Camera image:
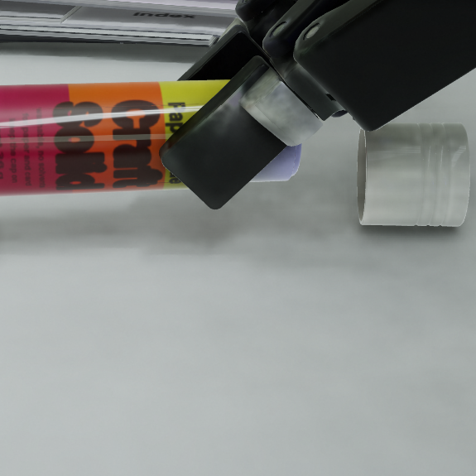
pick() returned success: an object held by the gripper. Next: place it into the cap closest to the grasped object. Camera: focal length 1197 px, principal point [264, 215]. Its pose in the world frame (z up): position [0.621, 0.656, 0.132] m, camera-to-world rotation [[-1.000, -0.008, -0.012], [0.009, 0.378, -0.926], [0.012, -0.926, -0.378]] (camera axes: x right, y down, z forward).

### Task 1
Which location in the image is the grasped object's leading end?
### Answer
[292, 131]
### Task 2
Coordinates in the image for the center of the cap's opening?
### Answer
[361, 173]
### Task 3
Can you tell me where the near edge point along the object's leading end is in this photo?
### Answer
[302, 130]
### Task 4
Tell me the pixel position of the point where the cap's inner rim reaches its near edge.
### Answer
[366, 174]
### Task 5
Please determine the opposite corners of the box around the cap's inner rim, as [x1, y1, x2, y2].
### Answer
[357, 125, 366, 221]
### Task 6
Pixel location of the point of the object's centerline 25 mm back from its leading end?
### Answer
[202, 134]
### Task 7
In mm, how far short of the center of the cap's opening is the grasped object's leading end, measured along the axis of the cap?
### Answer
19.8 mm
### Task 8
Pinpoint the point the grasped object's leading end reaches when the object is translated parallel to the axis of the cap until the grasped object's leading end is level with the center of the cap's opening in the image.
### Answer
[364, 132]
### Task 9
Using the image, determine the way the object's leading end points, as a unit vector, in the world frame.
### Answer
[-0.98, -0.19, -0.02]
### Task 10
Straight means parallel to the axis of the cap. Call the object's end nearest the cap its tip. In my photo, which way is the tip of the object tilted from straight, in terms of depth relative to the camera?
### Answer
Away from the camera
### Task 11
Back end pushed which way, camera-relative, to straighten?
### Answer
Away from the camera.
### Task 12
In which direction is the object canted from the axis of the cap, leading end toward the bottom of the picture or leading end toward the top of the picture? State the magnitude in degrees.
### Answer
2.5° up
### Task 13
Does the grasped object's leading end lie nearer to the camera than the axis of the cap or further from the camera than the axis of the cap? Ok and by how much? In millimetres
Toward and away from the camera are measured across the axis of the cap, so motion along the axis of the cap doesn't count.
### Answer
Unclear from this view: probably between 16.0 mm nearer and 3.0 mm nearer. I'd look again from closer, or from another side.
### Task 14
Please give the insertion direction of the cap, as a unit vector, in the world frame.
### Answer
[-1.00, 0.00, 0.00]
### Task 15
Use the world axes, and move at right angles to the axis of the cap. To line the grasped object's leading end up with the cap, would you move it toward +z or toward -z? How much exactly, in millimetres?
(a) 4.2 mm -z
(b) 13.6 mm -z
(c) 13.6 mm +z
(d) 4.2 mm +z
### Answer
b
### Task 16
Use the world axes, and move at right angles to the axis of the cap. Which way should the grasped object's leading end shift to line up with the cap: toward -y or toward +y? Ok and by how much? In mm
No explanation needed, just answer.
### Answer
4.0 mm -y
